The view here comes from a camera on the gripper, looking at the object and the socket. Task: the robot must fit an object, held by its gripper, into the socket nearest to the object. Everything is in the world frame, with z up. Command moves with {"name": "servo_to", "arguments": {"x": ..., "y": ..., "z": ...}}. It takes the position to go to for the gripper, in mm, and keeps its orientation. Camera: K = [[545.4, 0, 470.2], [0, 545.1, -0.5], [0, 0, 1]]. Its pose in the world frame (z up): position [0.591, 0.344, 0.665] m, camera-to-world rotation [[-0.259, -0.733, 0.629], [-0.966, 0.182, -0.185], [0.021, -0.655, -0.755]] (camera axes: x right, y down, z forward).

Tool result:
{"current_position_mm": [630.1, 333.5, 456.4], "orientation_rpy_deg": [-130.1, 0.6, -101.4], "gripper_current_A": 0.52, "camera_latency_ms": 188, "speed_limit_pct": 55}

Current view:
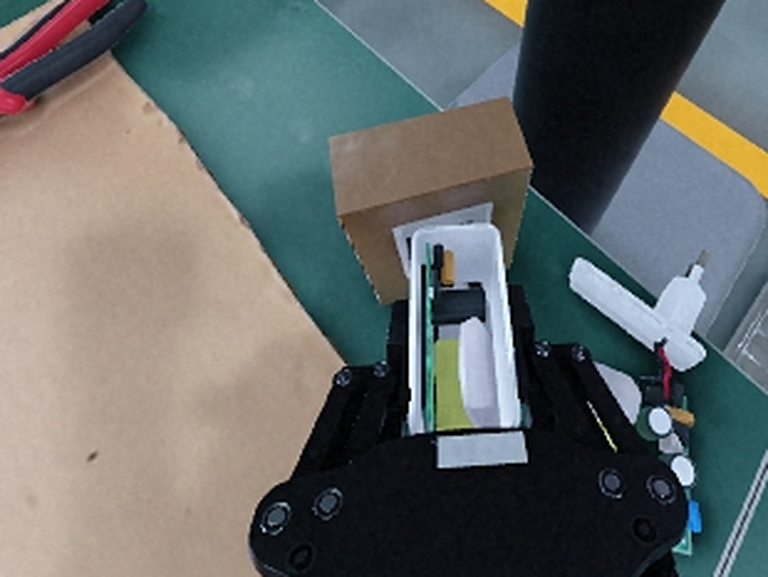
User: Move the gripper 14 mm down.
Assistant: {"name": "servo_to", "arguments": {"x": 630.1, "y": 333.5, "z": 442.4}}

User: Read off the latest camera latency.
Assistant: 188 ms
